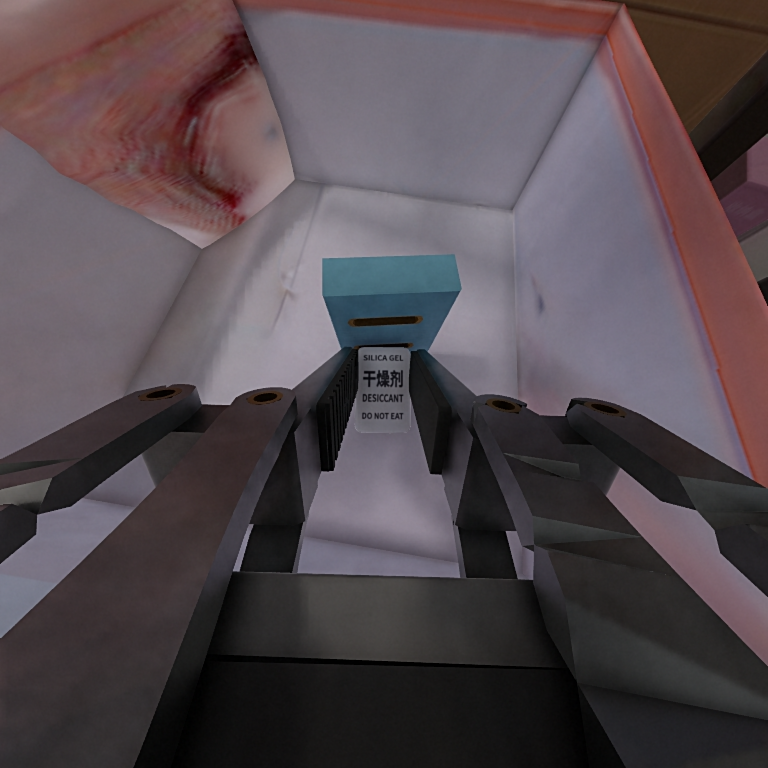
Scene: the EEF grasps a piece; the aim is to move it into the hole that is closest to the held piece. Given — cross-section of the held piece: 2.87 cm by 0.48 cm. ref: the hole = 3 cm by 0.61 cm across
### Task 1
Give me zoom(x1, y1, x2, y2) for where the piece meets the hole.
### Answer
zoom(300, 280, 460, 440)
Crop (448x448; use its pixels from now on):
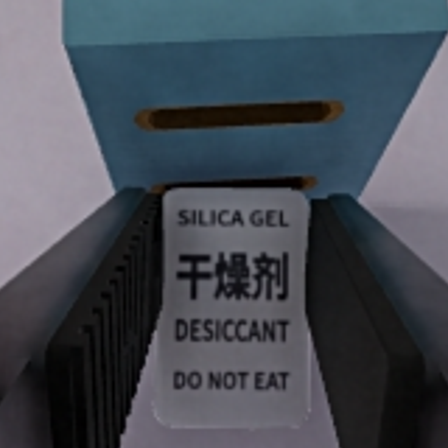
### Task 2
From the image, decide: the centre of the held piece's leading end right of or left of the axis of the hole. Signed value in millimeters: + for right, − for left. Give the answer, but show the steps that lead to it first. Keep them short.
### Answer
Leading end at (234, 187), hole at (234, 187)
Gap along the axis ≈ 2.9 mm
Pushed straight in, it lands at (233, 173)
Its miss has a component of 0.3 px left
Scale that way ≈ 5.06 px/mm
Offset = 0.3 / 5.06 = 0.1 mm
Answer: -0.1
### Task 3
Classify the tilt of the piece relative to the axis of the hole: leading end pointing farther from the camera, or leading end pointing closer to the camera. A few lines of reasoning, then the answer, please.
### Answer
If it were straight, the piece would be seen about 65° from end-on
It's seen about 72° from end-on
Its tail end leans 72 - 65 = 7° farther from the camera, so its leading end points closer to the camera
Answer: Closer
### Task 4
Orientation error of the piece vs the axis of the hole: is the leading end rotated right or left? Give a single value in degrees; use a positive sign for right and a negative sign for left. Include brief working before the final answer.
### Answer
Leading end at (234, 187)
30 mm back along its center line: (232, 344)
If it were straight, that would be at (246, 341)
The difference has a component of 15.3 px left
At about 5.5 px/mm, that's 15.3 / 5.5 = 2.8 mm
Its tail end leans asin(2.8 / 30) = 5° that way, so its leading end points right
Answer: 5
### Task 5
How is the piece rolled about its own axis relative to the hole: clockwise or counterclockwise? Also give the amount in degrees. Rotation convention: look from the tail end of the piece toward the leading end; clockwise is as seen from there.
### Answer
Counterclockwise, 3°
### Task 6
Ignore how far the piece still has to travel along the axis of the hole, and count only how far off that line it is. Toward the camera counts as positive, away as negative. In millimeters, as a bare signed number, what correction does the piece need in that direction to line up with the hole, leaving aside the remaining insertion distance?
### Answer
-5.9
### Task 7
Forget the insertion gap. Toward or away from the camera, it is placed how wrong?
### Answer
Too much toward the camera
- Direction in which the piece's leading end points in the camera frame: [0.01, -0.99, 0.14]
